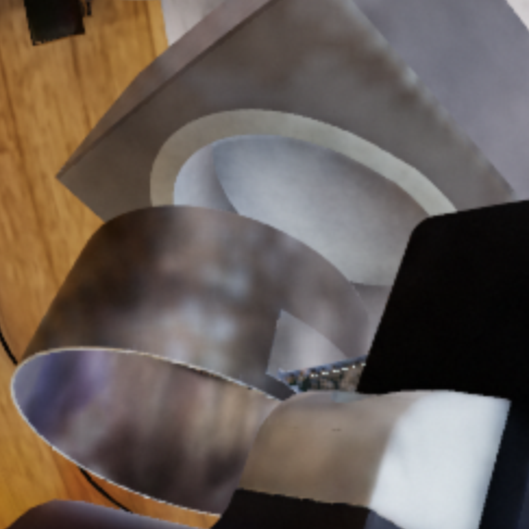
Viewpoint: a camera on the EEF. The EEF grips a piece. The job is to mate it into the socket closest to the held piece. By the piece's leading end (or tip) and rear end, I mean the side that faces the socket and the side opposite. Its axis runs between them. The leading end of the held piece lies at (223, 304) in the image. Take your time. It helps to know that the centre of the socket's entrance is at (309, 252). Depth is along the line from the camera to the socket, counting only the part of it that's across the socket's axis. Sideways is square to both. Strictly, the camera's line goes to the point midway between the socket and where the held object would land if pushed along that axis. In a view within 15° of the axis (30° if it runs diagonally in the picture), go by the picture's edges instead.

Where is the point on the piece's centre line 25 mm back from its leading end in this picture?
(184, 436)

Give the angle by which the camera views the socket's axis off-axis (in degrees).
54°

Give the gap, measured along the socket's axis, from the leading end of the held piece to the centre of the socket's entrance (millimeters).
17 mm

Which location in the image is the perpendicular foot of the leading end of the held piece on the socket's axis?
(273, 327)

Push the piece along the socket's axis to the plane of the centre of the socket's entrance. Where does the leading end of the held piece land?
(263, 231)

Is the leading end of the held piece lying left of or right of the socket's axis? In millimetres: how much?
left, 9 mm

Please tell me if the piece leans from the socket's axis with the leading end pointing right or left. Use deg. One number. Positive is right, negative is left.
-9

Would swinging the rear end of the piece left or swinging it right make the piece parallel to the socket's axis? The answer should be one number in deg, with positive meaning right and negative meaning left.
-9

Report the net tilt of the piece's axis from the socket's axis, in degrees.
9°
